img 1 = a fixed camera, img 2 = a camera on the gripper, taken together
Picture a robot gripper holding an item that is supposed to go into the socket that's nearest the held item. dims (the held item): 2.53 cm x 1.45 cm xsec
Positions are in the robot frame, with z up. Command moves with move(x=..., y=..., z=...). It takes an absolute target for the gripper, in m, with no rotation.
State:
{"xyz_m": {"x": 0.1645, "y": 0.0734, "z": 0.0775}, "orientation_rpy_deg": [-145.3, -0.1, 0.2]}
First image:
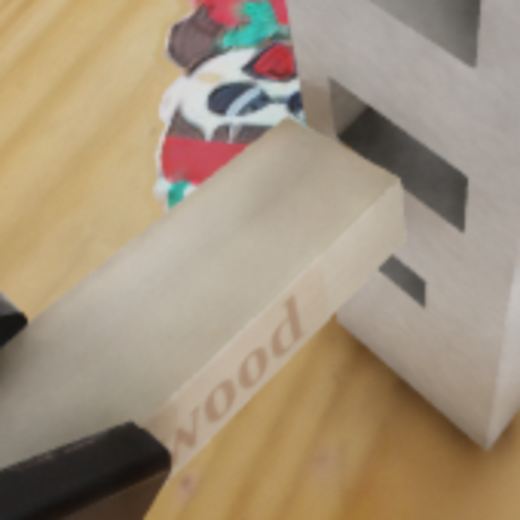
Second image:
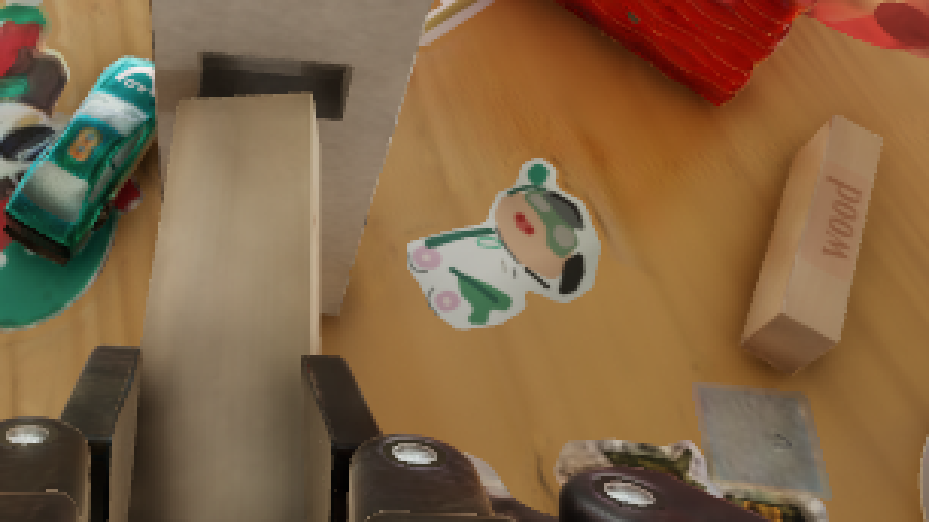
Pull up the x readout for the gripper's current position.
0.1645
